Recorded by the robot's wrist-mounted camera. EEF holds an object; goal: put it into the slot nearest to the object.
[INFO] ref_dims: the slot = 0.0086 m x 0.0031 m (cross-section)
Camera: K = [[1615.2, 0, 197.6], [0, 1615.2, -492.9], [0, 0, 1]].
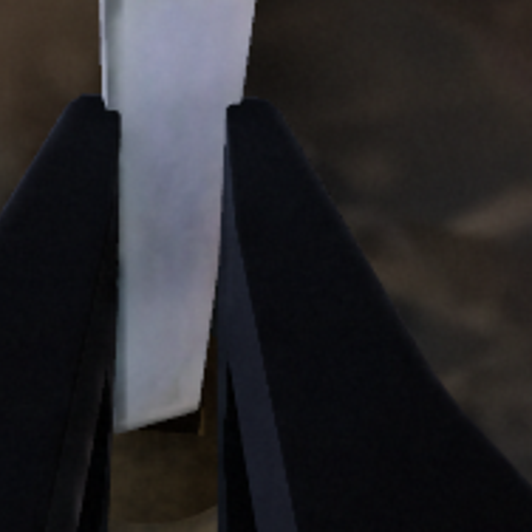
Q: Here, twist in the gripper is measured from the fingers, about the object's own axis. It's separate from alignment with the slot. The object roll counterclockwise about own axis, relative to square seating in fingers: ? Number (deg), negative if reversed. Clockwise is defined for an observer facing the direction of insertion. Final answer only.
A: 11
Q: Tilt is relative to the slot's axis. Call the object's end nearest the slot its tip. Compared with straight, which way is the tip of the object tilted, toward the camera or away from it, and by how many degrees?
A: Away from the camera, 2°
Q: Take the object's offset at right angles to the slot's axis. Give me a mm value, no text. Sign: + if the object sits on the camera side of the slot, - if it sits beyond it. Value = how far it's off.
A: 2
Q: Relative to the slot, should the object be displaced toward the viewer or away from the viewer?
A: Away from the viewer
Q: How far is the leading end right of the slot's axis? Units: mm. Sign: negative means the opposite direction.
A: 1
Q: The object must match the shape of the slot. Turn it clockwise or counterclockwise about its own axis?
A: Clockwise
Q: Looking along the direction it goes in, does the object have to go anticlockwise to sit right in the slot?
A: No
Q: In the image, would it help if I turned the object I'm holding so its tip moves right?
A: No
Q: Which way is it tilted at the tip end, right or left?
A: right
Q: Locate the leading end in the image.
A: [152, 413]
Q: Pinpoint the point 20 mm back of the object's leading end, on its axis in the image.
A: [164, 192]
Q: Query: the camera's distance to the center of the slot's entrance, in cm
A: 13.0 cm
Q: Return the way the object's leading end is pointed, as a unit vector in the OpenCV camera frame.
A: [-0.05, 0.92, 0.38]
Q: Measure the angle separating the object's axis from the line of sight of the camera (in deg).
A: 38
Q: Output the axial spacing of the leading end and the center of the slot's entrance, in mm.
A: 2
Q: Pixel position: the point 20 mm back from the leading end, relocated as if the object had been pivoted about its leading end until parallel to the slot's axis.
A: [182, 187]
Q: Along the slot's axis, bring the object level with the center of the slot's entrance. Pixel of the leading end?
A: [150, 431]
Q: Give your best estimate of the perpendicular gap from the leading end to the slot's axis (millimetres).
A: 2
